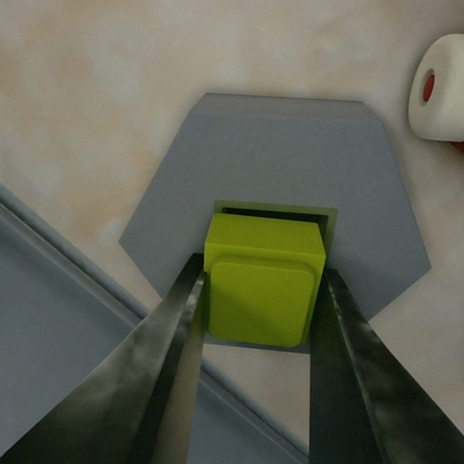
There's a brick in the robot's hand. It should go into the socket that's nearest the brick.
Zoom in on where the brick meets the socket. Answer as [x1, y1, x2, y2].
[120, 130, 370, 380]
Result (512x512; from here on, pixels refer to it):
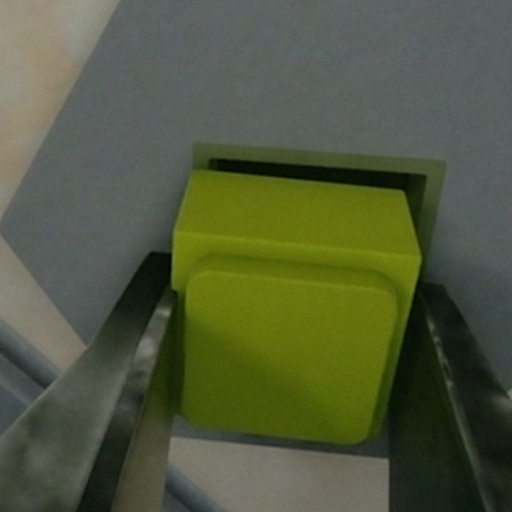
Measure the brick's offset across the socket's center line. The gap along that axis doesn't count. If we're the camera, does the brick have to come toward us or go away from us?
toward us
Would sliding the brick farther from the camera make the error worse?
Yes
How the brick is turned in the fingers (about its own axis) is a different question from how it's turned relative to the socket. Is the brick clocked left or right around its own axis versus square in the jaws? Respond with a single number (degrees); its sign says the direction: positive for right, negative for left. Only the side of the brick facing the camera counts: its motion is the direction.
1
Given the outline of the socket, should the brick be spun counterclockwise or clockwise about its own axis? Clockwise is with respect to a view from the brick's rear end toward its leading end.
counterclockwise
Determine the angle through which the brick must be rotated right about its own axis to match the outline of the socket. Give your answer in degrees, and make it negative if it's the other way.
-2
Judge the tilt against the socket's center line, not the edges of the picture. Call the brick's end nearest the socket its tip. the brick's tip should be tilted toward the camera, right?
yes
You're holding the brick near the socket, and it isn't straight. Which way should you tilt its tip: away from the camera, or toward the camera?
toward
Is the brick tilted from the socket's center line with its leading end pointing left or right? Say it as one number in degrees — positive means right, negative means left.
-1
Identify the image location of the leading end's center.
(286, 267)
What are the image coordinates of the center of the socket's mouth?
(307, 256)
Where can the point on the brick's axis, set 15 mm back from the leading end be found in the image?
(284, 324)
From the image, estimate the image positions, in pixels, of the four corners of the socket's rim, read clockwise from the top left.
(208, 157), (428, 174), (395, 344), (204, 327)
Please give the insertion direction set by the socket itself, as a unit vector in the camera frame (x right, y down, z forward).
[0.10, -0.50, 0.86]
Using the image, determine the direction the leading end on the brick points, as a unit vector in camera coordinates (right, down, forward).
[0.09, -0.47, 0.88]
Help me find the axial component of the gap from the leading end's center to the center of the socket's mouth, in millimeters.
1.0
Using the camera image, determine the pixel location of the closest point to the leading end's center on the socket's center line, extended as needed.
(307, 260)
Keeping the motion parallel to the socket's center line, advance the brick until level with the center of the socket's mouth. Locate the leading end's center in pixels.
(286, 264)
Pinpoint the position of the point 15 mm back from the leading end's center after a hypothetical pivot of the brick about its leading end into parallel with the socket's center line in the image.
(283, 327)
